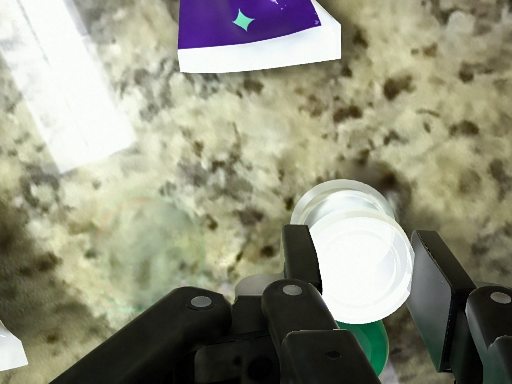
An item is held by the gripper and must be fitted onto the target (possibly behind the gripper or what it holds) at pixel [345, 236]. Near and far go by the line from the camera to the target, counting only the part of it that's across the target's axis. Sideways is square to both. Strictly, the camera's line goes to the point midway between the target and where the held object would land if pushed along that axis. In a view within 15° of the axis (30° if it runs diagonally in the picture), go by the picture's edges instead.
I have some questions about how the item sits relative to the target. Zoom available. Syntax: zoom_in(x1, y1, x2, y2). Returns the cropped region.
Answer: zoom_in(210, 140, 440, 370)
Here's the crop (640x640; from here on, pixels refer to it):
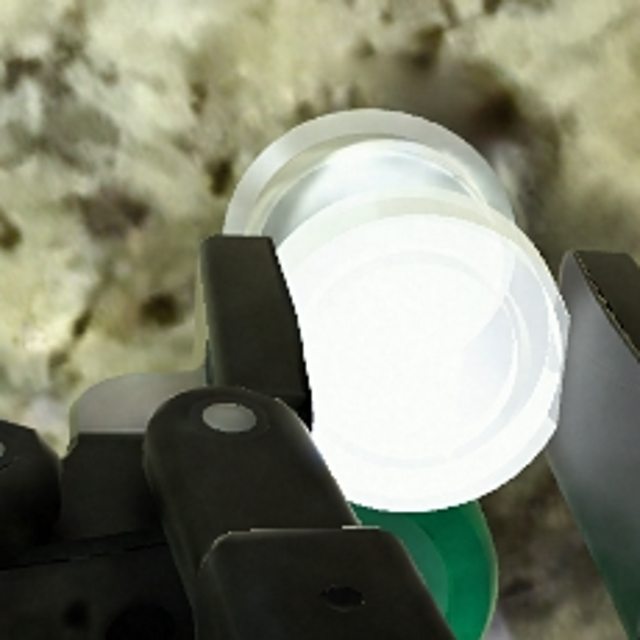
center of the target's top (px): [376, 267]
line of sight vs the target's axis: 18°
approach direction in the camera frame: [0.04, -0.22, 0.98]
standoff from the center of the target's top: 11.0 mm
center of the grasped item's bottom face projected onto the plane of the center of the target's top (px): [390, 303]

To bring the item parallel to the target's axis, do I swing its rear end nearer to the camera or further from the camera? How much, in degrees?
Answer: nearer, 4°

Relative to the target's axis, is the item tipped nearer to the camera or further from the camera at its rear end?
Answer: further

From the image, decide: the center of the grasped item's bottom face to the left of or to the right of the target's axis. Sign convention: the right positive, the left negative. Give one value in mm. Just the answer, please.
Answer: 0.1

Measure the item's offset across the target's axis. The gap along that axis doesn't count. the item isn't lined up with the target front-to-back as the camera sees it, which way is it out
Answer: back, away from the camera

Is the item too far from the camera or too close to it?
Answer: Too far from the camera, by 4.4 mm.
